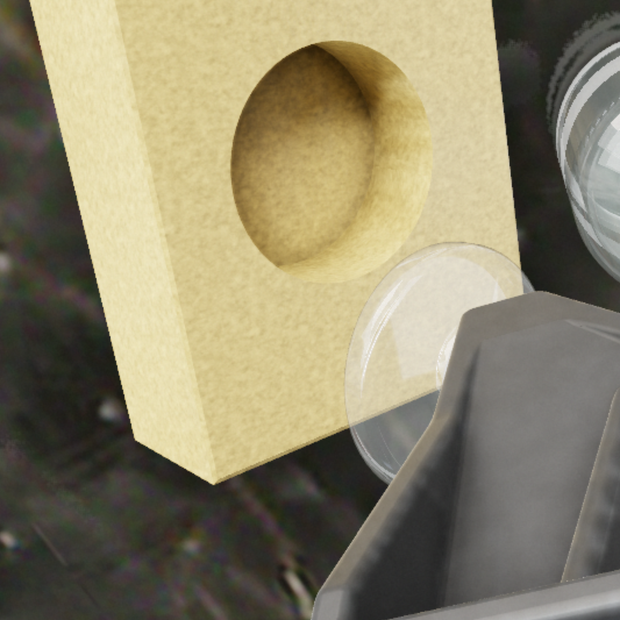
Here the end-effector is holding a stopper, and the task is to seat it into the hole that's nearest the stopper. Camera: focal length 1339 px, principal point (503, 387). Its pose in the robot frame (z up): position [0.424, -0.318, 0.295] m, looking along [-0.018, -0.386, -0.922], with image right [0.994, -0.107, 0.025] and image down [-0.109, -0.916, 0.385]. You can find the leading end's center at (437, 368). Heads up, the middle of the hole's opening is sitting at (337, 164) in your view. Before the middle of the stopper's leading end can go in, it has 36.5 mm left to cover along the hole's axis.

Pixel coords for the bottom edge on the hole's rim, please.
(306, 280)
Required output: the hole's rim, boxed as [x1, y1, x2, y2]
[230, 40, 432, 282]
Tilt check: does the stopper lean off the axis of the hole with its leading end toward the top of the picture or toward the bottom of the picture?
Down
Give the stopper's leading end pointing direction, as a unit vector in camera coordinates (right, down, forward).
[-0.72, -0.17, 0.67]
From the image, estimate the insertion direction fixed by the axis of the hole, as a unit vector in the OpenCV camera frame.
[-0.65, -0.23, 0.73]
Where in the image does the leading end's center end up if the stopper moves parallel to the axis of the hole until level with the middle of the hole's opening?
(304, 320)
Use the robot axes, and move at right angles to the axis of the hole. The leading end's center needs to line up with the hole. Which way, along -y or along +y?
+y
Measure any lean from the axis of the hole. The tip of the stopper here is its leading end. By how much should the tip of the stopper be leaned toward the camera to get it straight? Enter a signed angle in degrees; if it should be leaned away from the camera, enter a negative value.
-5°
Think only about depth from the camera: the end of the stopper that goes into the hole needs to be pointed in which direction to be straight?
Away from the camera
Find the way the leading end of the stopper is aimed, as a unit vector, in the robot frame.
[-0.71, -0.02, -0.70]
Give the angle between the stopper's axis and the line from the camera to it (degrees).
45 deg
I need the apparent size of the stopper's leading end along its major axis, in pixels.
255 px
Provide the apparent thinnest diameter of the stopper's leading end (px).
180 px
